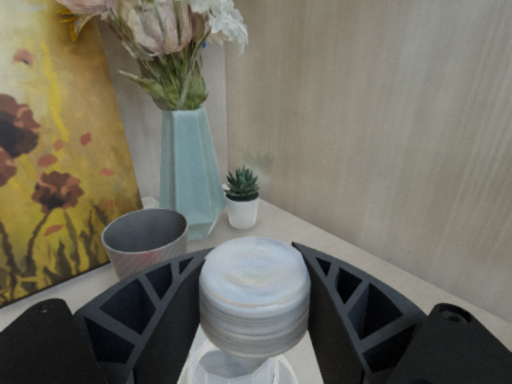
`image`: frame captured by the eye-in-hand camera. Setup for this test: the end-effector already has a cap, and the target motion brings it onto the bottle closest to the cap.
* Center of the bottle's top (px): [233, 338]
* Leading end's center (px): [254, 309]
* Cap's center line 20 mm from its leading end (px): [255, 266]
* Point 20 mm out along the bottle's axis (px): [231, 301]
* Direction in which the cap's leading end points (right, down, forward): [-0.01, 0.91, 0.42]
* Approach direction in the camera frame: [-0.01, 0.90, 0.44]
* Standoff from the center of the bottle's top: 16.6 mm
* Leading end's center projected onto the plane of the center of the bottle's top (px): [254, 339]
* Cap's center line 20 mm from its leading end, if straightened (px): [255, 267]
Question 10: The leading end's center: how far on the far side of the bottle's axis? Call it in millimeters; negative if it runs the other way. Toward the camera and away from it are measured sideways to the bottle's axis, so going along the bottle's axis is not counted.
-1.1
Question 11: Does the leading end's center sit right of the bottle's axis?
Yes
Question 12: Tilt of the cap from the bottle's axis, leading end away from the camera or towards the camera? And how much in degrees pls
Towards, 1 deg
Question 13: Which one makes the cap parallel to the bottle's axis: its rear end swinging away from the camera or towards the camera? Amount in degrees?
Towards, 1 deg
